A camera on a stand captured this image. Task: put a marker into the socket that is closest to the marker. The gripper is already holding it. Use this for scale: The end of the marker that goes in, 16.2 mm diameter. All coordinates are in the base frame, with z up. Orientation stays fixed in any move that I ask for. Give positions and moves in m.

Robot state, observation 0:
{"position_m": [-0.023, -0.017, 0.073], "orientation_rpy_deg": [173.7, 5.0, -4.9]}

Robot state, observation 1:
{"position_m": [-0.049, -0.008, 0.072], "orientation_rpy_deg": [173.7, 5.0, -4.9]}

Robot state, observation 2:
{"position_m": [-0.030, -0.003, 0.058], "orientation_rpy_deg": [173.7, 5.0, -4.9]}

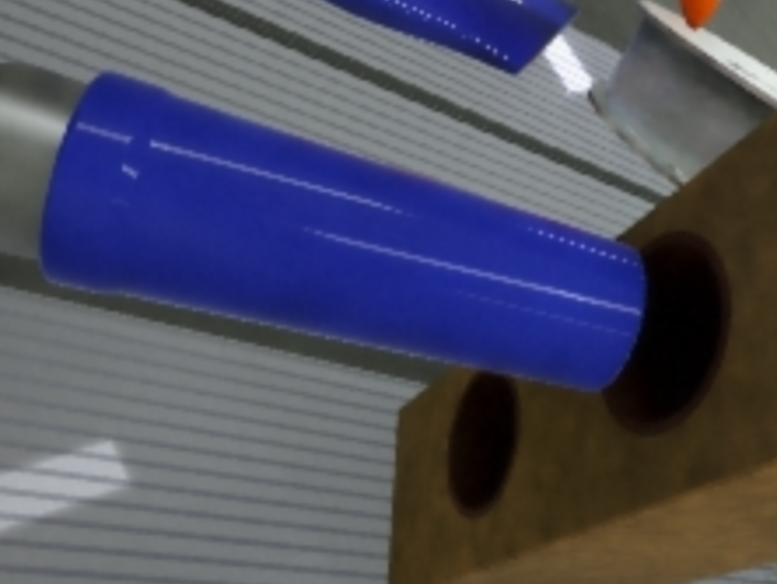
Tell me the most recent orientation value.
[173.7, 5.0, -4.9]

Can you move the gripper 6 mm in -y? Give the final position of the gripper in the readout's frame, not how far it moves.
[-0.030, -0.009, 0.058]

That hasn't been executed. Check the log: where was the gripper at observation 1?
[-0.049, -0.008, 0.072]
